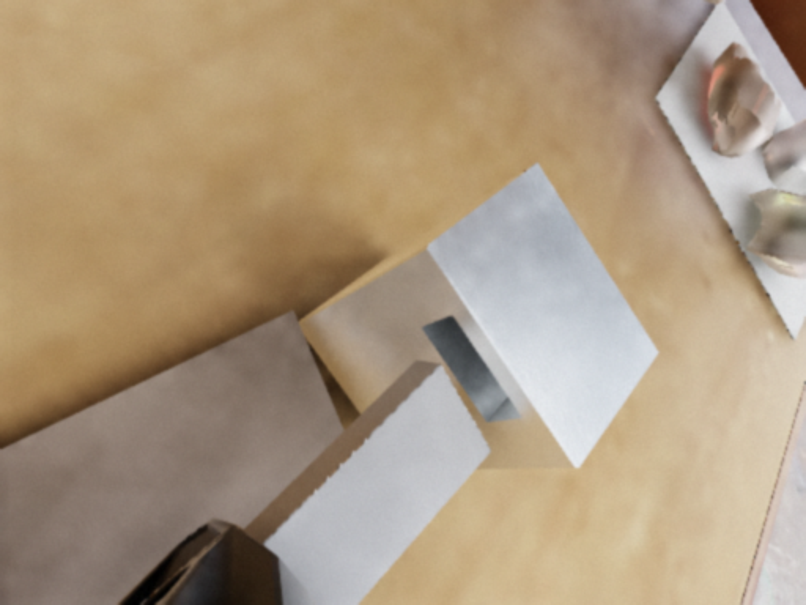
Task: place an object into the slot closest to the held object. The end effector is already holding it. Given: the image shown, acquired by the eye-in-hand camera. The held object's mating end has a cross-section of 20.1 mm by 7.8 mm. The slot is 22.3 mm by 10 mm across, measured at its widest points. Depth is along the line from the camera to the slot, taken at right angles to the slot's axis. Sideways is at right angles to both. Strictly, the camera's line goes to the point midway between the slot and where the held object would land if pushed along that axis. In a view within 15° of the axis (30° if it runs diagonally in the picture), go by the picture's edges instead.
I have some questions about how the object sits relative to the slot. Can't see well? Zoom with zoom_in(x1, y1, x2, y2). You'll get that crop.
zoom_in(260, 240, 620, 600)
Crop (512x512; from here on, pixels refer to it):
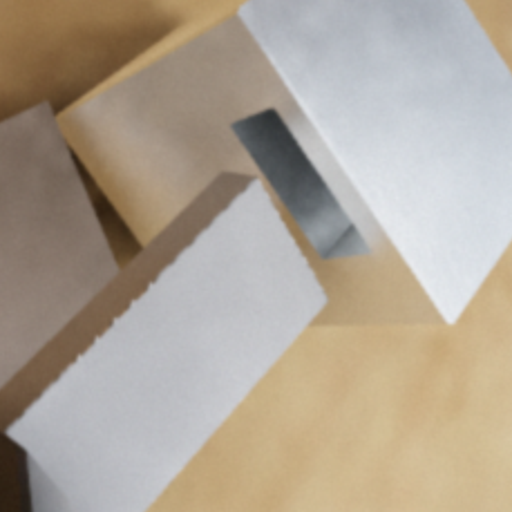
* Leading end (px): (277, 233)
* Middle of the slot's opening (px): (299, 187)
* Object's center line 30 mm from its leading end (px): (104, 412)
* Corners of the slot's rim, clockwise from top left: (228, 124), (273, 107), (373, 253), (322, 259)
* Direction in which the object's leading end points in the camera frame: [0.68, -0.59, 0.43]
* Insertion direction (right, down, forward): [0.64, -0.52, 0.56]
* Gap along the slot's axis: 5 mm
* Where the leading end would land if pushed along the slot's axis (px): (298, 211)
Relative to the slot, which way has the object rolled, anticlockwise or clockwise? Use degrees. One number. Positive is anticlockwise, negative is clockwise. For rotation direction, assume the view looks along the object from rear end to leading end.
-12
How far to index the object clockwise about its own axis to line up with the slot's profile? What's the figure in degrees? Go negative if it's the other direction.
-12
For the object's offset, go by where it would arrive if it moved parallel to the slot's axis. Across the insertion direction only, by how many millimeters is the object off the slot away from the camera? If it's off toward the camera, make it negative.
+4 mm
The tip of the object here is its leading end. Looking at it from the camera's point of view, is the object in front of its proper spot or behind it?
behind
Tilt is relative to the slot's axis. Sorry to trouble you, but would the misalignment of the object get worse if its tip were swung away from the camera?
No
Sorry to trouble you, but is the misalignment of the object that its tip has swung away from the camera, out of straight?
No
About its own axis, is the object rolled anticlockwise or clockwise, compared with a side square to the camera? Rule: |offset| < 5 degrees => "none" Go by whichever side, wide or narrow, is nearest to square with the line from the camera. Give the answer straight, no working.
Clockwise
